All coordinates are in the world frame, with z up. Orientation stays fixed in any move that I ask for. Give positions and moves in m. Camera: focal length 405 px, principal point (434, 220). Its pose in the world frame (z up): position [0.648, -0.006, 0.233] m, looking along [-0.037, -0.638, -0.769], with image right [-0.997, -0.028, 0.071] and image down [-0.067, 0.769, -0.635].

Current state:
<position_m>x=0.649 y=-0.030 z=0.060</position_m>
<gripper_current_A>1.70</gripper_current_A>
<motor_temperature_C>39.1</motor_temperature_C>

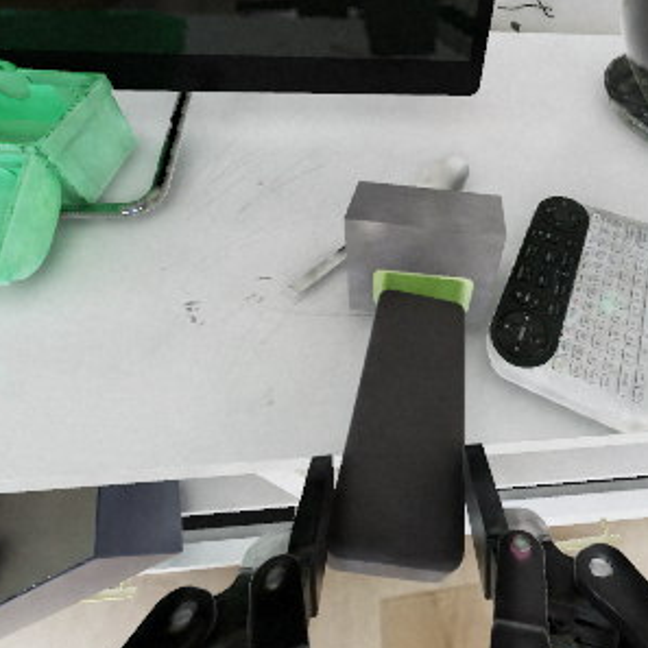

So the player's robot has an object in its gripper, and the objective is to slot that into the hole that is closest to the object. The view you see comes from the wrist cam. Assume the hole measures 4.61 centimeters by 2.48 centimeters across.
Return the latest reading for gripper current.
1.70 A

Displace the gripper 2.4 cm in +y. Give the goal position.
x=0.649 y=-0.006 z=0.060
